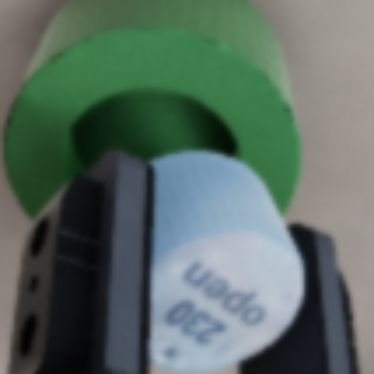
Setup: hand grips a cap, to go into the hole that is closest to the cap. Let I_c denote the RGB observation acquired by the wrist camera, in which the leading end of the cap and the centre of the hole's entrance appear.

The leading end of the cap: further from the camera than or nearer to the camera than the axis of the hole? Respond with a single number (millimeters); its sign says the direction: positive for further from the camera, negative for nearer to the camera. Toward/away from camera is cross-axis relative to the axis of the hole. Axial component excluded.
-2.4

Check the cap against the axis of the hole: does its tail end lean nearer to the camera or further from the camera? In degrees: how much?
Nearer, 2.5°

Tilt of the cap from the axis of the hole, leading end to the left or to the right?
Left

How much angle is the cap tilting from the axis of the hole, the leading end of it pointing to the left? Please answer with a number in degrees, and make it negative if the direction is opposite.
+14.7

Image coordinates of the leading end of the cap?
(182, 226)

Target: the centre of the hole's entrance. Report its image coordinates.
(150, 168)

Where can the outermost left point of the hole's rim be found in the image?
(61, 162)

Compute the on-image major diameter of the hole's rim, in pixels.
180 px

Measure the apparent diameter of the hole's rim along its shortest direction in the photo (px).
147 px

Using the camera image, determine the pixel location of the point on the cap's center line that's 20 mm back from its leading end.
(211, 299)

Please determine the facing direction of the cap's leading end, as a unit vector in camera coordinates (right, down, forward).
[-0.27, -0.61, 0.74]

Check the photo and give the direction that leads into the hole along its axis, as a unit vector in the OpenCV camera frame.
[-0.01, -0.65, 0.76]

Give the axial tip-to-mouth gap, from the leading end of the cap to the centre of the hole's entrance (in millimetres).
21.5 mm

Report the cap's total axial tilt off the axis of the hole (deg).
14.9°
